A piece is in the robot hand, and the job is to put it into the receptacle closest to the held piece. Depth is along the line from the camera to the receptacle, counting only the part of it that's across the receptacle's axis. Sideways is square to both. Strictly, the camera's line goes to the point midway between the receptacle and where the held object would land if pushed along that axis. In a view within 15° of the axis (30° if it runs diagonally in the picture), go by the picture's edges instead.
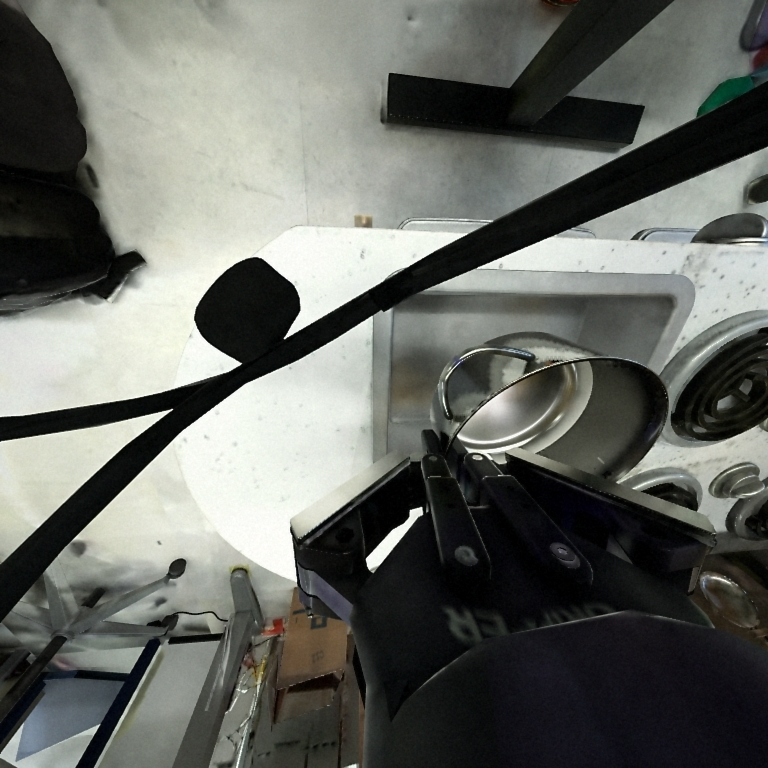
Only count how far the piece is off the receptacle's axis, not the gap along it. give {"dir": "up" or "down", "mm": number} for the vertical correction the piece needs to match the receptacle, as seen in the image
{"dir": "up", "mm": 13.7}
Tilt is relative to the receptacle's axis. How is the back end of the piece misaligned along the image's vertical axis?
Tilted down
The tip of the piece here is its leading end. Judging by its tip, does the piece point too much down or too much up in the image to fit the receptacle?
up
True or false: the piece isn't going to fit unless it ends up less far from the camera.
False
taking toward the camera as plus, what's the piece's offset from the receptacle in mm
+19.1 mm
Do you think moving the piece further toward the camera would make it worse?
Yes
